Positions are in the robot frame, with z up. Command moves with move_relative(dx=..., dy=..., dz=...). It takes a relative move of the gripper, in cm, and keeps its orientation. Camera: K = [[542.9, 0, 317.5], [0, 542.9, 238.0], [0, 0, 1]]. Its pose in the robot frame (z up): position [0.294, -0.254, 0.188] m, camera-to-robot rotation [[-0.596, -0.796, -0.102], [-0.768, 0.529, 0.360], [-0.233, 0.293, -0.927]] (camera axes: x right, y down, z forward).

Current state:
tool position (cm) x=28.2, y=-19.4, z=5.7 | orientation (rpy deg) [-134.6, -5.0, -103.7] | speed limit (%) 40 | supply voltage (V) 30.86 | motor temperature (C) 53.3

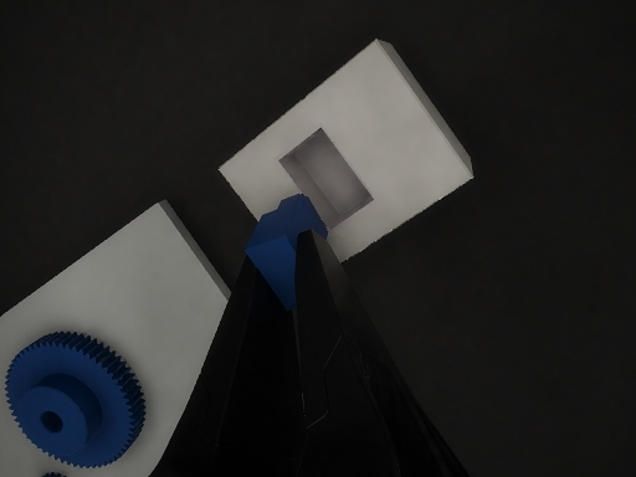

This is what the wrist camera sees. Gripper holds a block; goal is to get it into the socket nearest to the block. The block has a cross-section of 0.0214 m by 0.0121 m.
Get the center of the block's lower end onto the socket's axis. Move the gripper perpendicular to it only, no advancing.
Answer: move_relative(dx=0.6, dy=-1.0, dz=0.0)
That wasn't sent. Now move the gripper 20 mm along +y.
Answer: move_relative(dx=0.0, dy=2.0, dz=0.0)
